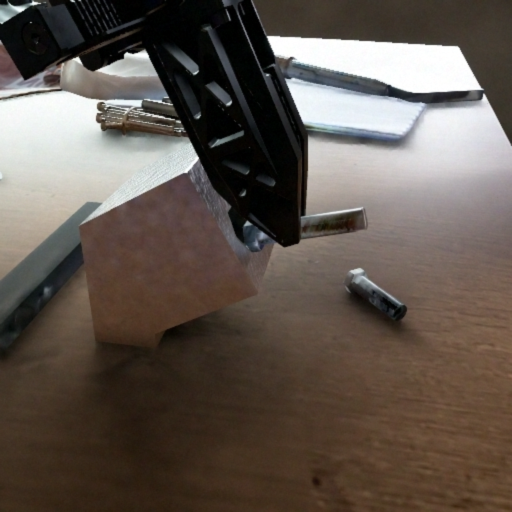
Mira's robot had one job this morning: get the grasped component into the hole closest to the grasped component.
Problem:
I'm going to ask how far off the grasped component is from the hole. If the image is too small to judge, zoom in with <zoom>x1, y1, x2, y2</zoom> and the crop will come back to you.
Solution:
<zoom>210, 110, 380, 280</zoom>
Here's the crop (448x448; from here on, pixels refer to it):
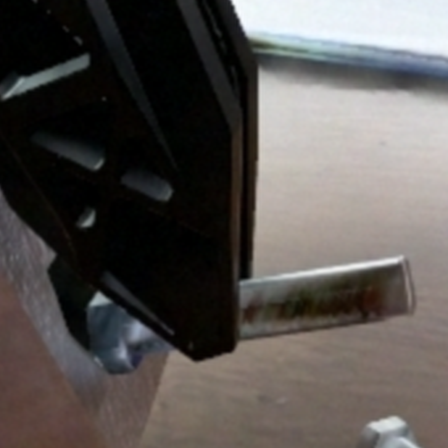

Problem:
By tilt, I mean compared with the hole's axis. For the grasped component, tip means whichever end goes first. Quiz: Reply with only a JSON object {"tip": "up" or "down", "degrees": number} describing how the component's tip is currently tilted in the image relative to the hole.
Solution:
{"tip": "up", "degrees": 14}

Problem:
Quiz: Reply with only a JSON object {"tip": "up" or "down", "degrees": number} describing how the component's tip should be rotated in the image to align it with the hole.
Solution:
{"tip": "down", "degrees": 14}

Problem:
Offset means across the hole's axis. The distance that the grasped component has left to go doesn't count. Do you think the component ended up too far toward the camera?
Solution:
Yes

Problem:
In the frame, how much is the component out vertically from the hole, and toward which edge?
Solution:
4 mm, toward the bottom edge

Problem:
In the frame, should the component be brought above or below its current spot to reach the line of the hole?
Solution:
Above

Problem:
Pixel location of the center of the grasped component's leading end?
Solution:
x=102, y=331

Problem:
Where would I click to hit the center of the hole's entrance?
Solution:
x=82, y=306

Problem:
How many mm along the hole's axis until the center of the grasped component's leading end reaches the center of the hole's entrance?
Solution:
3 mm

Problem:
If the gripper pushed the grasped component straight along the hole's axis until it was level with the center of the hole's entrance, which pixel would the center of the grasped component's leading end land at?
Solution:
x=85, y=338

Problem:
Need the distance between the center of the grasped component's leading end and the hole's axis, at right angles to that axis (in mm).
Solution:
5 mm

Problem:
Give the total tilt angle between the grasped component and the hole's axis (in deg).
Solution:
14°
